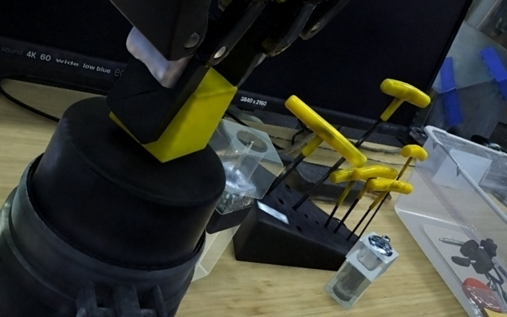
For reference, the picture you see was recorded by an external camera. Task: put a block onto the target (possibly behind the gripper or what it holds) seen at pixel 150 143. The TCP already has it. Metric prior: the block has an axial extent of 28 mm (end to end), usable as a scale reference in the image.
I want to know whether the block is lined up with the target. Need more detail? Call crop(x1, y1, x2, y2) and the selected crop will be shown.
crop(0, 0, 300, 300)
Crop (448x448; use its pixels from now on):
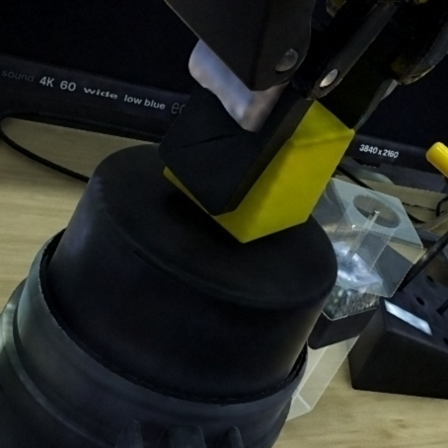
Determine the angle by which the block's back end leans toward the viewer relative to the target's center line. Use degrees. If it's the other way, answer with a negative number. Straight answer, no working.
1.1
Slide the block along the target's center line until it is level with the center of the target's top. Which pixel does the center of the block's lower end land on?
(228, 215)
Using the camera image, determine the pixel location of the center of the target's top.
(225, 214)
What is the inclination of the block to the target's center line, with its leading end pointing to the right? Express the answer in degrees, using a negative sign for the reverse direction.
-0.9
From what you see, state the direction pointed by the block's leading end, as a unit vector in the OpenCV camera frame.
[-0.48, 0.75, 0.45]
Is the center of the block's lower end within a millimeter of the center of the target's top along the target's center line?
no
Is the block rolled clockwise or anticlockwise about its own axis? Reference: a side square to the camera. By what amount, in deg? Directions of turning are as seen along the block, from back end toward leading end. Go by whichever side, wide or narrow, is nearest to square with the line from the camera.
clockwise, 26.3 deg
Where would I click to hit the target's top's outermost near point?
(192, 279)
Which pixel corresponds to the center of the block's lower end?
(236, 199)
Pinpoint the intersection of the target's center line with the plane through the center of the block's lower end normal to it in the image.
(233, 198)
